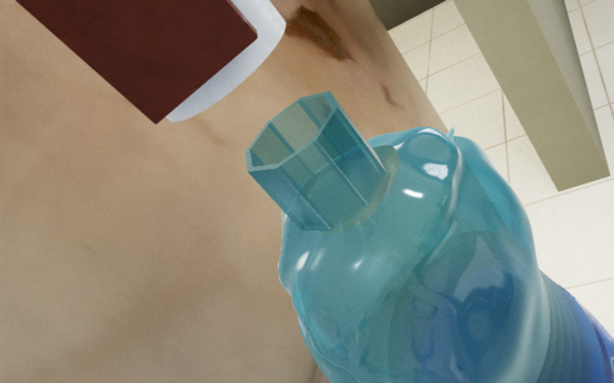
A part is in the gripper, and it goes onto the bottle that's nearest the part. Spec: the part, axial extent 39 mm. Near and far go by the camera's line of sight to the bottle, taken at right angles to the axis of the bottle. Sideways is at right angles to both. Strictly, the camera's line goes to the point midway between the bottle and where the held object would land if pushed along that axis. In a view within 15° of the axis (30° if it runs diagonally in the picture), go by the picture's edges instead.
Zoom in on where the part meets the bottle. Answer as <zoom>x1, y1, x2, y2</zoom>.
<zoom>90, 0, 350, 260</zoom>
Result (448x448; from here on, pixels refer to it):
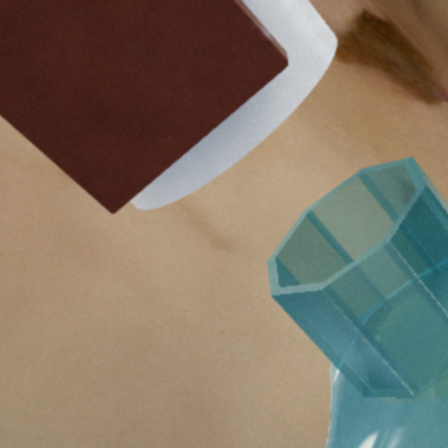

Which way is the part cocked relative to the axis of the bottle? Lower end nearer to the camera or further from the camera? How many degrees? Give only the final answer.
nearer, 1°
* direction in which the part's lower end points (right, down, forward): [0.58, 0.66, 0.47]
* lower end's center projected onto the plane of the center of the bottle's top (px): (329, 234)

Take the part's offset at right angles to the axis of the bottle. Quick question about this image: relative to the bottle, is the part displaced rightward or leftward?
It's displaced leftward.
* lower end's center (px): (232, 118)
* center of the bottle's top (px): (342, 224)
